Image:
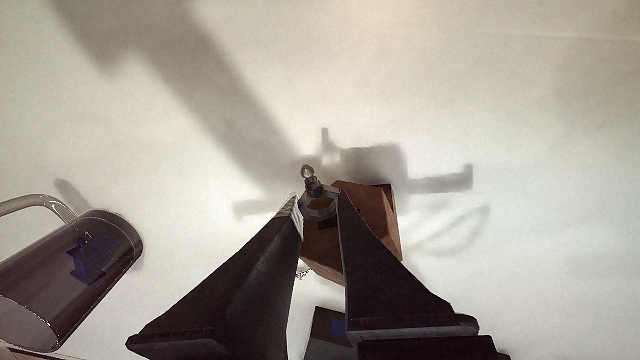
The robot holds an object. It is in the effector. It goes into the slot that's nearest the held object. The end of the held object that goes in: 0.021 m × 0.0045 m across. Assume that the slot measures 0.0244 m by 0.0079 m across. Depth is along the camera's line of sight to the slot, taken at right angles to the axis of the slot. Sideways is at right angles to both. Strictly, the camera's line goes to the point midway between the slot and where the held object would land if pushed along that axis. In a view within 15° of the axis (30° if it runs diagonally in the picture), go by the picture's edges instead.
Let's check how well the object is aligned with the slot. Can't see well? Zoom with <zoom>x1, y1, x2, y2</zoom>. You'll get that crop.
<zoom>250, 130, 380, 260</zoom>
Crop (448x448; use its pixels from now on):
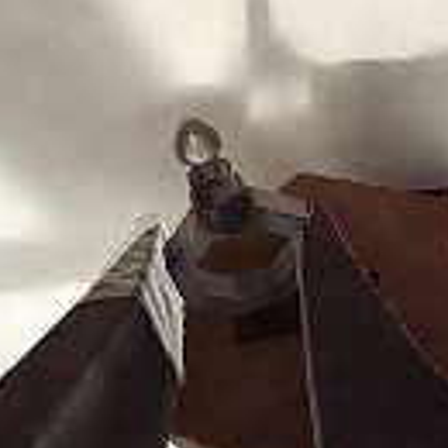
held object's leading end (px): (260, 296)
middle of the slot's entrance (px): (304, 309)
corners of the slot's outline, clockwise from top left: (233, 305), (378, 269), (382, 313), (232, 347)
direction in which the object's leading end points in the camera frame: [0.26, 0.67, 0.70]
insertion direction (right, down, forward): [0.41, 0.62, 0.67]
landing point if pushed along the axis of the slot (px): (279, 321)
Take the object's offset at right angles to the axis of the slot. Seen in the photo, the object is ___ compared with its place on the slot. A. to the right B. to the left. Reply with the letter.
B
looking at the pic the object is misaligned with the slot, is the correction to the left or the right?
to the right
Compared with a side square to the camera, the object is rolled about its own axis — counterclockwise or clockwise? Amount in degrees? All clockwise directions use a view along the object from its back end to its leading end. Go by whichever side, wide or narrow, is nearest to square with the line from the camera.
5 degrees clockwise
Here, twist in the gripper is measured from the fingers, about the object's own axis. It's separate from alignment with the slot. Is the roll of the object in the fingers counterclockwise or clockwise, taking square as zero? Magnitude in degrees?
13 degrees counterclockwise
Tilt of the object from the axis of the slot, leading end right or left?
left
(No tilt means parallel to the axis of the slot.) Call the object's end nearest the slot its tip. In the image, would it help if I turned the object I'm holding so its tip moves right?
Yes
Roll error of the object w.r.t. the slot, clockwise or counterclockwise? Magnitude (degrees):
14 degrees counterclockwise
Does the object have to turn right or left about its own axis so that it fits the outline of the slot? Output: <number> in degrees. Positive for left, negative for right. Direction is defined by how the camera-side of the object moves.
+14
